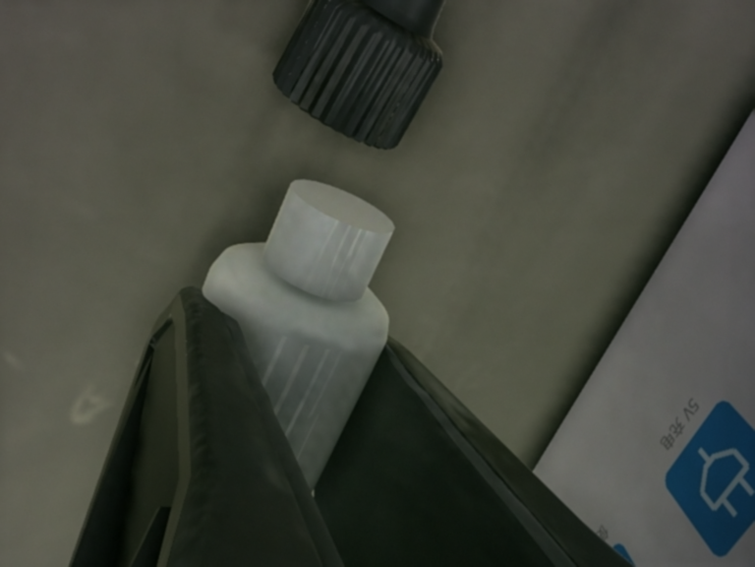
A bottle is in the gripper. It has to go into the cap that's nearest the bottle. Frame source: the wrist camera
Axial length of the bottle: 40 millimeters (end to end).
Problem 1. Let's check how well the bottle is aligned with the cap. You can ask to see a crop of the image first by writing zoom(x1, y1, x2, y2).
zoom(140, 40, 560, 460)
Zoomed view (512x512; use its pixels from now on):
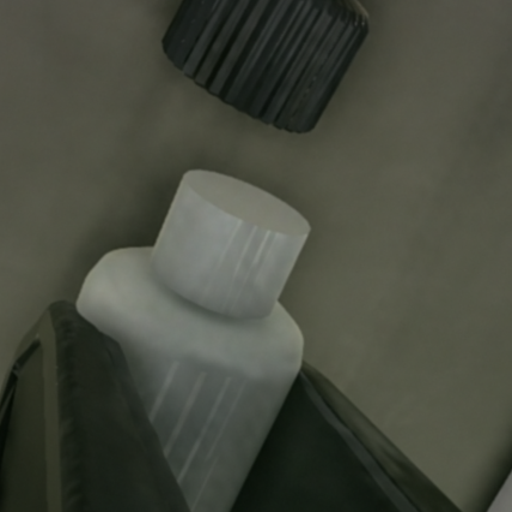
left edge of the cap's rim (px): (174, 51)
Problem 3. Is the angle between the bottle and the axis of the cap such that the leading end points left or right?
left
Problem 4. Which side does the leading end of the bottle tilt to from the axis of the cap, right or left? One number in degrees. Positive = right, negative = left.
-6
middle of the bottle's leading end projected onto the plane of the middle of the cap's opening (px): (283, 141)
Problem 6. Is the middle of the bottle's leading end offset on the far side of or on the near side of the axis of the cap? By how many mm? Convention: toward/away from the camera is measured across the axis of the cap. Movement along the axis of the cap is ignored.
8.1 mm to the near side
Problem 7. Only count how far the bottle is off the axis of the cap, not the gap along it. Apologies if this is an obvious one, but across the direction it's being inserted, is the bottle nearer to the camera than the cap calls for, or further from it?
nearer
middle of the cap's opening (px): (237, 88)
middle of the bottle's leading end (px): (248, 201)
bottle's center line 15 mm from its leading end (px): (183, 347)
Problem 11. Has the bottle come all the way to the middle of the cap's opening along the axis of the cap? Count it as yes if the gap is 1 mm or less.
no
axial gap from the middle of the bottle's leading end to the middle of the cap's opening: 6.1 mm
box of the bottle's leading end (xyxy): [184, 170, 310, 235]
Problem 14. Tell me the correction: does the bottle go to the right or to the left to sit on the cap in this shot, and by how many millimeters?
To the left, 5.8 millimeters
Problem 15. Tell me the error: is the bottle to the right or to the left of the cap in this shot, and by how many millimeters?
To the right, 5.8 millimeters
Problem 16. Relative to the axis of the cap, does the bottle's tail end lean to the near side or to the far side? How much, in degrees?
3° to the near side
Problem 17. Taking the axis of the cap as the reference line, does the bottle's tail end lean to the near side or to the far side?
near side
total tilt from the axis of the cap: 7°
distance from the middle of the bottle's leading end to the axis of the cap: 9.9 mm
